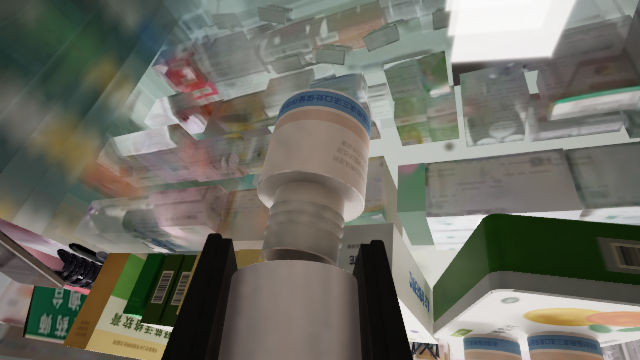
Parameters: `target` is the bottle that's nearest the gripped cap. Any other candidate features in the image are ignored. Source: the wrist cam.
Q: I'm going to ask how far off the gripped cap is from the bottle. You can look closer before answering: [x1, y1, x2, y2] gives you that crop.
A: [220, 190, 390, 360]
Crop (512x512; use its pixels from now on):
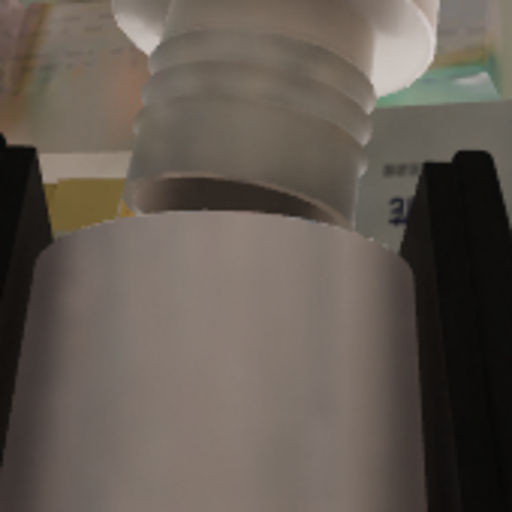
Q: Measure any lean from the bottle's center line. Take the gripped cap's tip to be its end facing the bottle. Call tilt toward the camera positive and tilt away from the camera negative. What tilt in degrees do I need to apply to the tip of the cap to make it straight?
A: +3.8°
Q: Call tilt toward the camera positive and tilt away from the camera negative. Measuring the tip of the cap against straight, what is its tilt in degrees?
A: -3.8°
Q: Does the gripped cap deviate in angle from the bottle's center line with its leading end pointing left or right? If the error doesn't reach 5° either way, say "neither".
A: left
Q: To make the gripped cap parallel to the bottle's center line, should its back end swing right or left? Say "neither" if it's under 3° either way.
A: left
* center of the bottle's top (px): (237, 217)
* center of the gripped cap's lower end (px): (226, 280)
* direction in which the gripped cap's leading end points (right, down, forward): [0.01, -0.82, 0.58]
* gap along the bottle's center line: 0.0070 m
